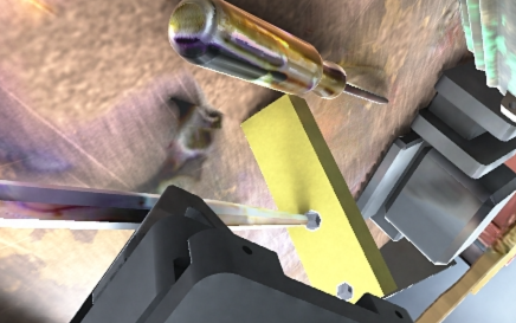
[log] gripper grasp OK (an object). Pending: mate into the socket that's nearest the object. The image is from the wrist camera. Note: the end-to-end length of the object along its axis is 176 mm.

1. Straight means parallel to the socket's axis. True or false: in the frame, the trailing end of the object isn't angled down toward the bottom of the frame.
True
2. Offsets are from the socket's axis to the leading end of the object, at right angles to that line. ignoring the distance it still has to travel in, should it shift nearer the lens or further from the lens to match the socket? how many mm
nearer the lens, 4.6 mm
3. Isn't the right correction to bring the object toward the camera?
Yes
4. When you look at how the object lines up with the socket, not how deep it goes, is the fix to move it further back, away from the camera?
No
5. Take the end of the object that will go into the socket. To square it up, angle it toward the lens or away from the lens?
Away from the lens
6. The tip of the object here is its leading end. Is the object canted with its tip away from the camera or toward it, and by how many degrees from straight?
Tip toward the camera, 6.0°
